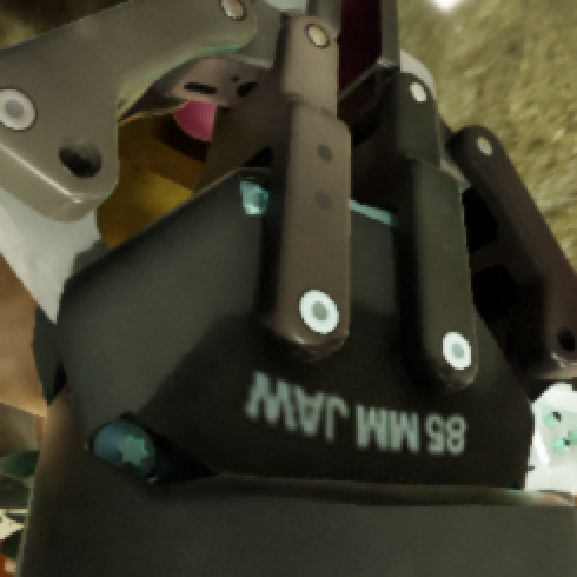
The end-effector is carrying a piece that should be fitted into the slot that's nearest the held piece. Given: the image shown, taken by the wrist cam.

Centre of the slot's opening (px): [184, 140]
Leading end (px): [189, 135]
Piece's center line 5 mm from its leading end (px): [200, 121]
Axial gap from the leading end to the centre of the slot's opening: 2 mm
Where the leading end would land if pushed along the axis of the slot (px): [185, 140]

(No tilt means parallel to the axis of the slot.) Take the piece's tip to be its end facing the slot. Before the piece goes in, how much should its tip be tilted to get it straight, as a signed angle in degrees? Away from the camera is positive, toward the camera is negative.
+13°

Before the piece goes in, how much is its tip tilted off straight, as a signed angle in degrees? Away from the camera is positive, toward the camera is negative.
-13°

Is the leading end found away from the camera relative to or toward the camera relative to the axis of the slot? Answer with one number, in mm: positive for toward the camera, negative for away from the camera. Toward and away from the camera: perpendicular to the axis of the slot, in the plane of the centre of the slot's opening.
0
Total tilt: 13°
